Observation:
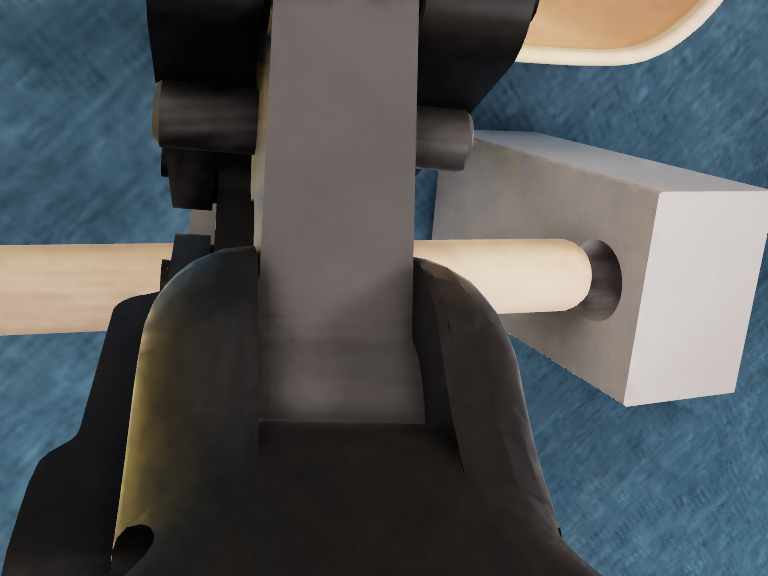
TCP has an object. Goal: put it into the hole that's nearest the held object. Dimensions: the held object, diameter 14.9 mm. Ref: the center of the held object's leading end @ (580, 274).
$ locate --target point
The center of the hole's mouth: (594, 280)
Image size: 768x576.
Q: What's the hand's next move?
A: Move the object 1.5 mm toward the bottom of the picture. Then guide it straight in.
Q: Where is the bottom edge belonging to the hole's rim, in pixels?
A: (596, 322)
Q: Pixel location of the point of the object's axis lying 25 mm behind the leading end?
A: (475, 277)
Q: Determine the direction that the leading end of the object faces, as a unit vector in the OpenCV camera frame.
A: [0.92, -0.03, 0.39]
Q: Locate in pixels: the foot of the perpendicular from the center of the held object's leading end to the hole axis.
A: (581, 281)
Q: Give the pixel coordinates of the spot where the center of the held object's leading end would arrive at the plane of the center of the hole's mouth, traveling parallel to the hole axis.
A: (593, 273)
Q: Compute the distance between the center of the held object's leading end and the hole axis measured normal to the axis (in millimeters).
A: 1.6 mm
